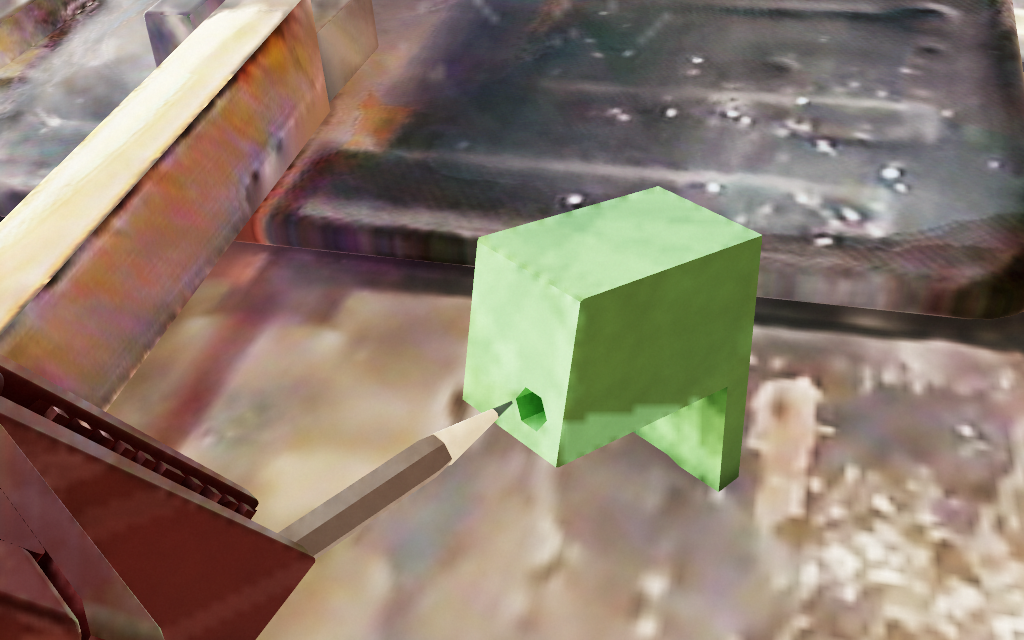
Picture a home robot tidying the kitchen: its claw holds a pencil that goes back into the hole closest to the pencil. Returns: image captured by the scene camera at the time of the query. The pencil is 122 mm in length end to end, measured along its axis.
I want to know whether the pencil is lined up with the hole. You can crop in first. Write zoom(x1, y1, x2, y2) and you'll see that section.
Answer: zoom(410, 340, 590, 520)
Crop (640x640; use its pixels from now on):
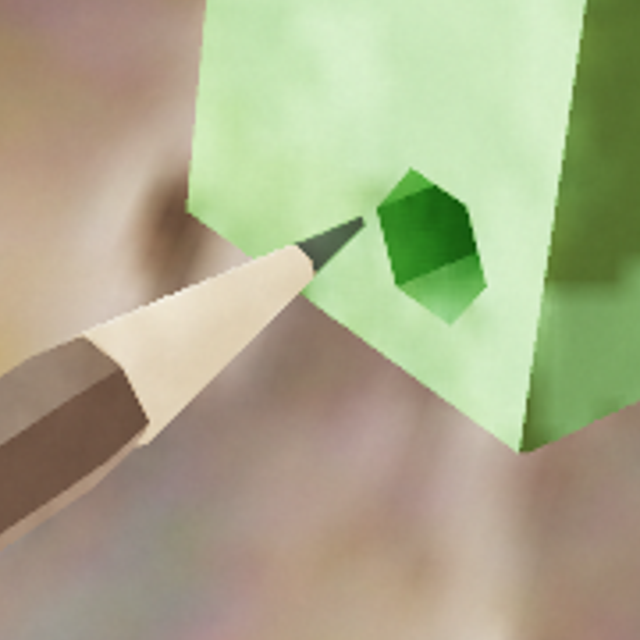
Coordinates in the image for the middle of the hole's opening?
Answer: (430, 247)
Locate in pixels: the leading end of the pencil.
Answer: (362, 221)
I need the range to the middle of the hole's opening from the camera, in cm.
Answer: 20.2 cm
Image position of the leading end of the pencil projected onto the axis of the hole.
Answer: (382, 267)
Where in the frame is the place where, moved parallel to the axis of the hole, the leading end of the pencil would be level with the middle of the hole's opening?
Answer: (411, 201)
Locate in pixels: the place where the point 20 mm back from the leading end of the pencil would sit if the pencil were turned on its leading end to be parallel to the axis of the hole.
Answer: (43, 353)
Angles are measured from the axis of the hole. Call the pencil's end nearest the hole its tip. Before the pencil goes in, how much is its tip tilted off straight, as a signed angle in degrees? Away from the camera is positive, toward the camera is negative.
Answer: -11°
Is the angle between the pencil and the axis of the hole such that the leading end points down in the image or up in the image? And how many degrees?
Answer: Up, 10 deg
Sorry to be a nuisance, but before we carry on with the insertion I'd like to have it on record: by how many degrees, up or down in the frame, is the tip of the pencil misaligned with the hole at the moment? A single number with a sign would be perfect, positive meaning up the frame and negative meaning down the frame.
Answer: +10°
